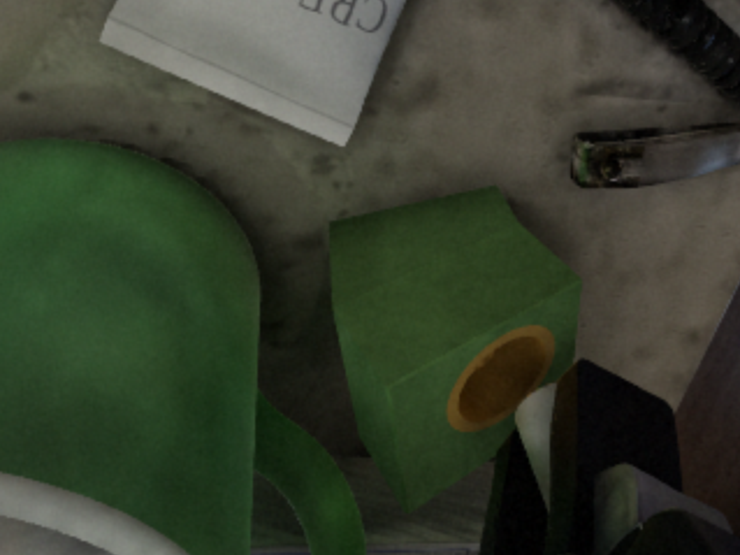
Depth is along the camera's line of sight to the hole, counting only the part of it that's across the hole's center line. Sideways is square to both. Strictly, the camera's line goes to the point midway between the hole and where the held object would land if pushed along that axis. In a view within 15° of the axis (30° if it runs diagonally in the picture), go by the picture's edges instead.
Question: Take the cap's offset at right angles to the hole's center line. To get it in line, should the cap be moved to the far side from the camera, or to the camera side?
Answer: To the camera side, 3.6 mm.
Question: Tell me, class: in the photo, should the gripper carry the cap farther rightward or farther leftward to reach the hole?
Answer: It should carry it farther leftward.
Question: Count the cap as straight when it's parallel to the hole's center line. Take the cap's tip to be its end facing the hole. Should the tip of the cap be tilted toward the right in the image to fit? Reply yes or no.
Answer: no
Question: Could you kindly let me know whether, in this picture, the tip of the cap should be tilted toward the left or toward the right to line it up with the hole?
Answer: The tip should be tilted toward the left.
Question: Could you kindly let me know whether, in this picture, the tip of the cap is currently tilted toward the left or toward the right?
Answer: The tip is tilted toward the right.
